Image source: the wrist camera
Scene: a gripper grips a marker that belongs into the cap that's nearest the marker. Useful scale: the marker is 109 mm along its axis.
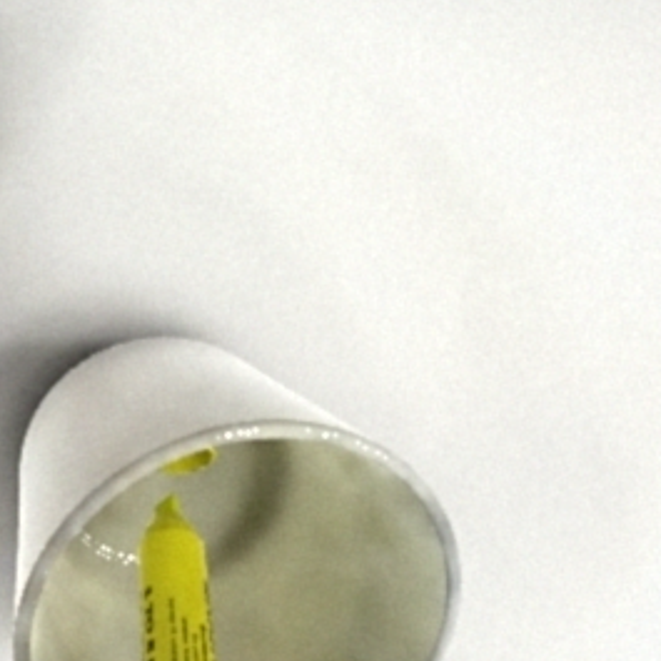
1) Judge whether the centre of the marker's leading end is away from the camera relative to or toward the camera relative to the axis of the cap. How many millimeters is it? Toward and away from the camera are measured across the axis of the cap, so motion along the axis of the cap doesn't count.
away, 8 mm

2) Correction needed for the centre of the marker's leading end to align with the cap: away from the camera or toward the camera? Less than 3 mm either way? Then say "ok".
toward

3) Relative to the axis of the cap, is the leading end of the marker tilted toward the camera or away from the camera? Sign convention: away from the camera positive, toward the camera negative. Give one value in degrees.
14

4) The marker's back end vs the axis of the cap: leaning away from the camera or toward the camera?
toward

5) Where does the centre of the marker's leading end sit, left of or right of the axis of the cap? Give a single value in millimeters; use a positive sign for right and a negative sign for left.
-6

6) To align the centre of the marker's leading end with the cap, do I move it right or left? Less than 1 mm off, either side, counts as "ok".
right

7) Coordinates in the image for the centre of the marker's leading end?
(168, 495)

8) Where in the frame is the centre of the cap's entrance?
(183, 459)

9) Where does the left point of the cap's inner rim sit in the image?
(154, 464)

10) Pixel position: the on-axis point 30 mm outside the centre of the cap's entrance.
(204, 573)

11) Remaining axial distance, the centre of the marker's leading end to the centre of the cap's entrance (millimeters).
5 mm

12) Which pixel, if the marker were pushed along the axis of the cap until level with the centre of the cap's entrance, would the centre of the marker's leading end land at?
(164, 476)
